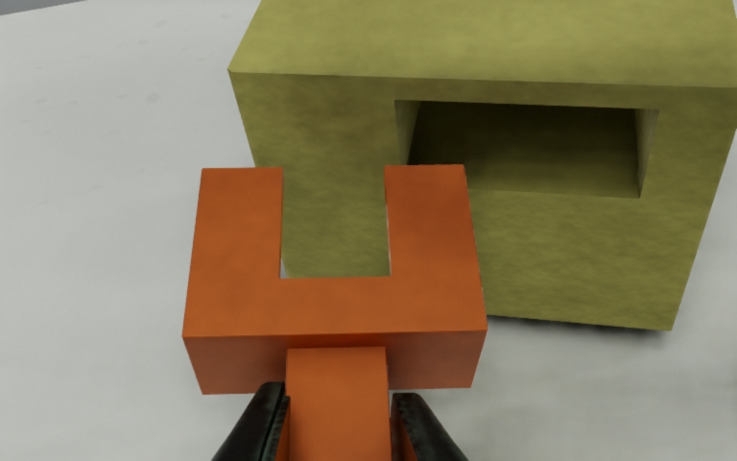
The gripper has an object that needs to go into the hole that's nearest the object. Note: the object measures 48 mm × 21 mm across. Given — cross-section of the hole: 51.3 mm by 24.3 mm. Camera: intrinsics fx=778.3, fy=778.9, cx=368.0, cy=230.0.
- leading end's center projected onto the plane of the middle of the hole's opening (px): (356, 125)
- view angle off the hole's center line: 42°
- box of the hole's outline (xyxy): [393, 99, 659, 198]
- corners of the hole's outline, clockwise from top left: (393, 99), (659, 109), (639, 198), (402, 184)

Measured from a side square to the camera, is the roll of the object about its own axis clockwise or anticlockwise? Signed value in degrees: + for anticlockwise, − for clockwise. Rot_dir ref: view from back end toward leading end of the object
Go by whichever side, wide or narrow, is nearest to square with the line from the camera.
0
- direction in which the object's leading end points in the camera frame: [-0.04, -0.80, 0.60]

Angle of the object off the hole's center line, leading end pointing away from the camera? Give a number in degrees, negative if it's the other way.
-4

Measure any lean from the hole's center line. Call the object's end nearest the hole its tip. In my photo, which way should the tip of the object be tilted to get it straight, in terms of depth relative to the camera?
Away from the camera
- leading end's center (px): (334, 201)

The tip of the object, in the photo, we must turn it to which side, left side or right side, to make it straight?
right

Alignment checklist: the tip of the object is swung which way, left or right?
left
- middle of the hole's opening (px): (519, 150)

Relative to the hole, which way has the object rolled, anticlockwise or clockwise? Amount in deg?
clockwise, 7°

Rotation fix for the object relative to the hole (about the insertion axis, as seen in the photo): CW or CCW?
CCW
